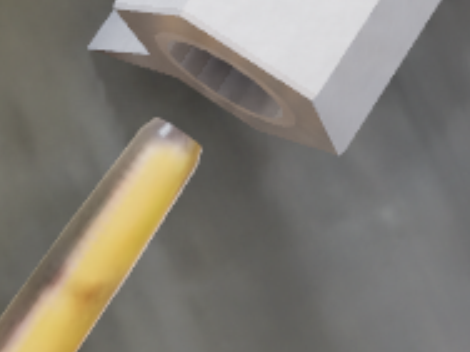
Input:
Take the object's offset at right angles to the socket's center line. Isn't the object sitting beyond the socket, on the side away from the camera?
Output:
Yes
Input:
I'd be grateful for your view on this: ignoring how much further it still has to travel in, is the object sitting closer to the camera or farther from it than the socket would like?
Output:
farther
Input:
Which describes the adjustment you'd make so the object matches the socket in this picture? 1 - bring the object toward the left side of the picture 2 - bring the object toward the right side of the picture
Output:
2
